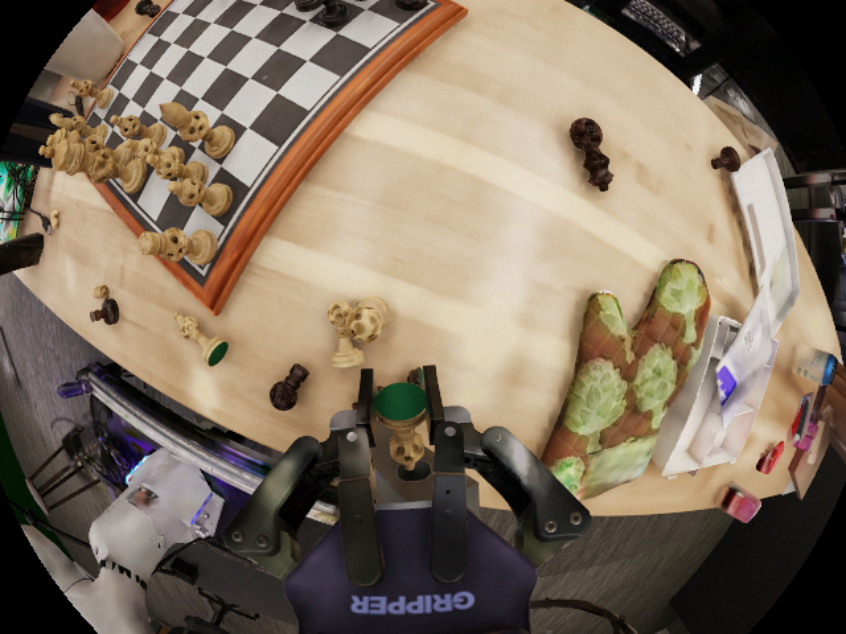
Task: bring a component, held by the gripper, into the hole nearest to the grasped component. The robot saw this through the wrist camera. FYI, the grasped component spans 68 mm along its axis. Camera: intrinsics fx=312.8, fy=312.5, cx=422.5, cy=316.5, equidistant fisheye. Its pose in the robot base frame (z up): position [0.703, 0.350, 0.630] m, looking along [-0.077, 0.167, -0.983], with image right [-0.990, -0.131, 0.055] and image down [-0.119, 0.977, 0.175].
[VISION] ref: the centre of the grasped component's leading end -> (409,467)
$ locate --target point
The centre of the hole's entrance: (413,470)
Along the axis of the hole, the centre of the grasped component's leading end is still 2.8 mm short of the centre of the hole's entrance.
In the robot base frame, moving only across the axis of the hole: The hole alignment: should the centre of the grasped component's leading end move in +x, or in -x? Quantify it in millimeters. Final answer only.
-x, 3 mm
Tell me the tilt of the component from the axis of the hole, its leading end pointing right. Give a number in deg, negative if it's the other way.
0
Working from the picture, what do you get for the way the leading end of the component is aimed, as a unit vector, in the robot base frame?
[-0.19, 0.91, -0.36]
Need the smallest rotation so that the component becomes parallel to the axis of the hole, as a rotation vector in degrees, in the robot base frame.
[20, 5, 2]
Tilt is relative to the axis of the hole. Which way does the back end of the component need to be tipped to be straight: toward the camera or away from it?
The back end needs to be tipped away from the camera.
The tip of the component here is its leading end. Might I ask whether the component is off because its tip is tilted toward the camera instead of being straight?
No
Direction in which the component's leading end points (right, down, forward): [0.05, 0.85, 0.52]
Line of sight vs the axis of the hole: 52°
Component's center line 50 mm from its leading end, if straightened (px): (399,403)
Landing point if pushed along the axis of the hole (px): (410,470)
